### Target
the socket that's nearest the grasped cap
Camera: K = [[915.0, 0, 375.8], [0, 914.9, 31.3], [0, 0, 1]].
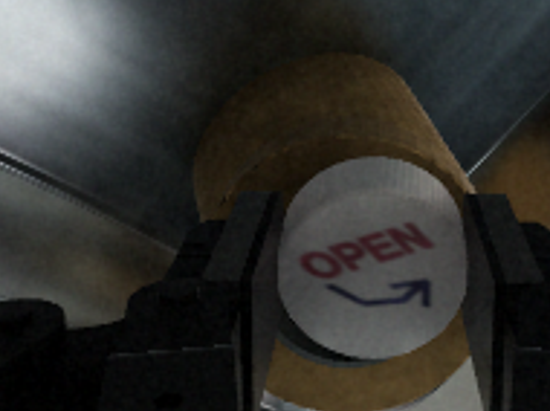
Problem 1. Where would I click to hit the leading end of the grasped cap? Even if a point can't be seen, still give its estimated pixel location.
(372, 240)
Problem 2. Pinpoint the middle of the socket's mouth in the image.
(348, 279)
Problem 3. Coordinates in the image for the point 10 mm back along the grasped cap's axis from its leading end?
(372, 269)
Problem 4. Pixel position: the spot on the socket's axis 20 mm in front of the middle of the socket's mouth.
(346, 331)
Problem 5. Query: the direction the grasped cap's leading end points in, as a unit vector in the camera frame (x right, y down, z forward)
[0.01, -0.25, 0.97]
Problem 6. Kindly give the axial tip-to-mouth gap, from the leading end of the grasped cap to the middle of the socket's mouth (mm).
13 mm
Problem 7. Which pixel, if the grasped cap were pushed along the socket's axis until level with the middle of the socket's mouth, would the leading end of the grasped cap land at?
(372, 213)
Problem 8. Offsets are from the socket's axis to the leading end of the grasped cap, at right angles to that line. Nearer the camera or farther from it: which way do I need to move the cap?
Farther from it.
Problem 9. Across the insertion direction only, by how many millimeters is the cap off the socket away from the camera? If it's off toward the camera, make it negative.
-13 mm
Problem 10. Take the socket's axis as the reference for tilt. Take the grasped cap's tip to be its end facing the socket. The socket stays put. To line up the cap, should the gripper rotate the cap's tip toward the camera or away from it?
Rotate the tip 5° away from the camera.
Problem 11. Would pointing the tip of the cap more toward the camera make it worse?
Yes
